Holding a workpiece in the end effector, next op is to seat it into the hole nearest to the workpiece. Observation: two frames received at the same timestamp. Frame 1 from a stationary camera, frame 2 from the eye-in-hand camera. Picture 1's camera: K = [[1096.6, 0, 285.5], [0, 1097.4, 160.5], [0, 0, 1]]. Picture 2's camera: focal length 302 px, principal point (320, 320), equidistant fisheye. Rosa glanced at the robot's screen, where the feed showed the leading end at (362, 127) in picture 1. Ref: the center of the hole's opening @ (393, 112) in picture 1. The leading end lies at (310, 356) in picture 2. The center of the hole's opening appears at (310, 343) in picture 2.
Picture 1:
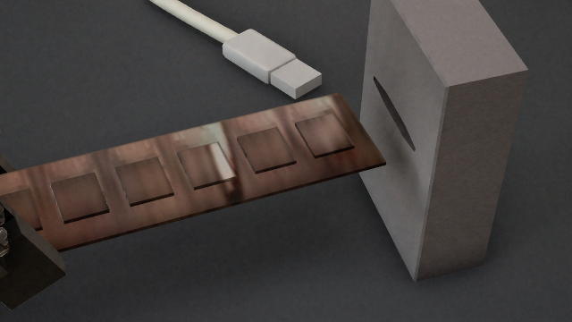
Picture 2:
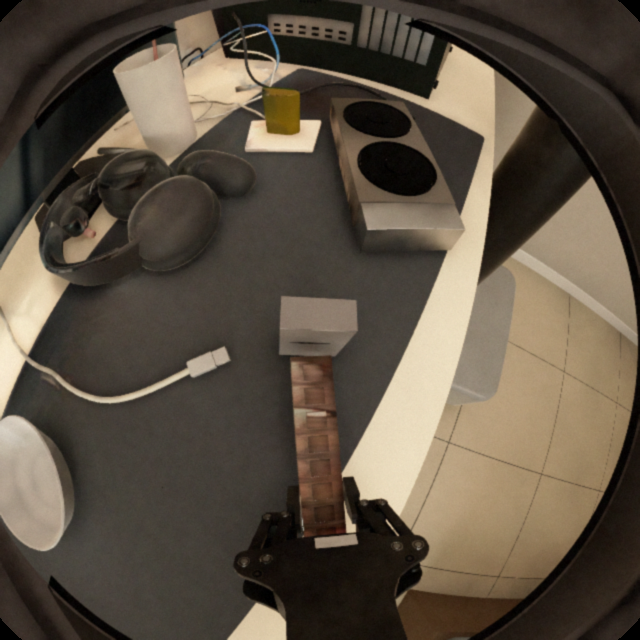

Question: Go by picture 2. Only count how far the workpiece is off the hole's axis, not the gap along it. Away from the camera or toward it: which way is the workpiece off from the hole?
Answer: away

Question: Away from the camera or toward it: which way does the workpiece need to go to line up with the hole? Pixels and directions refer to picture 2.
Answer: toward

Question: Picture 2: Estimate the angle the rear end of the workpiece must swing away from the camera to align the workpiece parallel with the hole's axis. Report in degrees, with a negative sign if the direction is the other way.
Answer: 1

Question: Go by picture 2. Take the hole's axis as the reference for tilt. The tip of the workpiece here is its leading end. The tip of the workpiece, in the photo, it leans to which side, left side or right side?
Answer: left

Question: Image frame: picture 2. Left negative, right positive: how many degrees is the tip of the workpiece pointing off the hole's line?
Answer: -4°
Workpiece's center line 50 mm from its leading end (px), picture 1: (177, 174)
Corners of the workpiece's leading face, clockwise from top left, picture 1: (340, 91), (386, 161), (386, 165), (340, 95)
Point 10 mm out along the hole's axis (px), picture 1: (357, 120)
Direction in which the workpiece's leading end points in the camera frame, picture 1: [0.92, -0.24, 0.30]
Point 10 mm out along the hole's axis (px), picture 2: (310, 357)
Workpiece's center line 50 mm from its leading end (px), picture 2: (316, 430)
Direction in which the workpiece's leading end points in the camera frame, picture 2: [-0.08, -0.94, 0.34]
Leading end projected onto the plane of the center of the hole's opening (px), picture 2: (310, 344)
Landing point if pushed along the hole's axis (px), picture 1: (393, 120)
